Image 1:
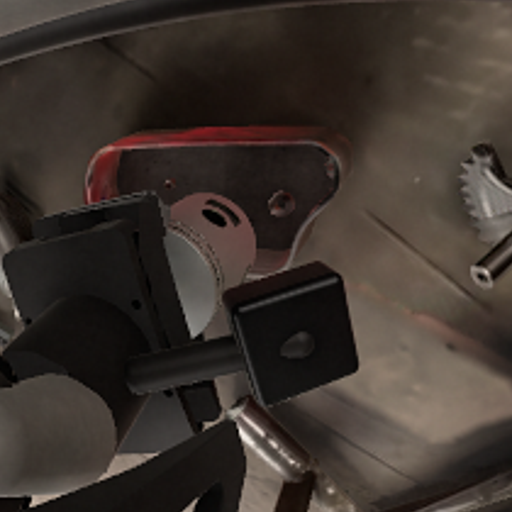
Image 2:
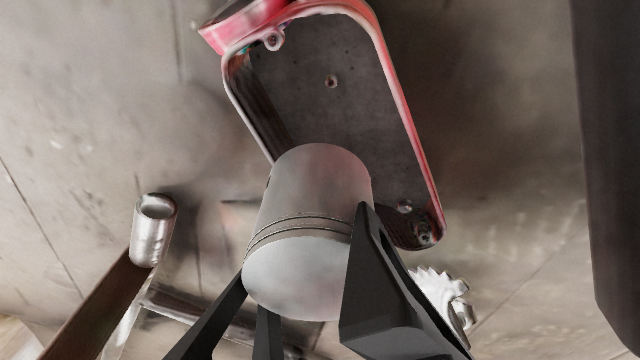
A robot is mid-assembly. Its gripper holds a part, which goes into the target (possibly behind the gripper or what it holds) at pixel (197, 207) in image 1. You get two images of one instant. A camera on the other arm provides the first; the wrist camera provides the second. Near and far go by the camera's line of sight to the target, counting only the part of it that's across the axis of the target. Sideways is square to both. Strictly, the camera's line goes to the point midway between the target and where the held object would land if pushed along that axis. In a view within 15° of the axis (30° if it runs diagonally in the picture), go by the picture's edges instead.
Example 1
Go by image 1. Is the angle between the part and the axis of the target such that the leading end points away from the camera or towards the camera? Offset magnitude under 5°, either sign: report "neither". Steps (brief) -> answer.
If it were straight, the part would be seen about 32° from end-on
It's seen about 29° from end-on
Its rear end leans 32 - 29 = 3° towards the camera, so its leading end points away from the camera
Answer: neither
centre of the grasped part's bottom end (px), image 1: (208, 243)
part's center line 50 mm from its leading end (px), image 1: (176, 271)
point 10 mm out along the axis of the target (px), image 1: (191, 212)
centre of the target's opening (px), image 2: (347, 165)
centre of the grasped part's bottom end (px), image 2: (319, 186)
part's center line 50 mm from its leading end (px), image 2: (315, 246)
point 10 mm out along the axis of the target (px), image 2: (347, 175)
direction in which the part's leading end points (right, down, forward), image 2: [0.04, -0.61, 0.79]
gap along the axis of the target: 3.2 mm
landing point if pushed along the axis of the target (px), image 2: (320, 183)
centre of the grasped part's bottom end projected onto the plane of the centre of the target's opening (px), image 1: (210, 241)
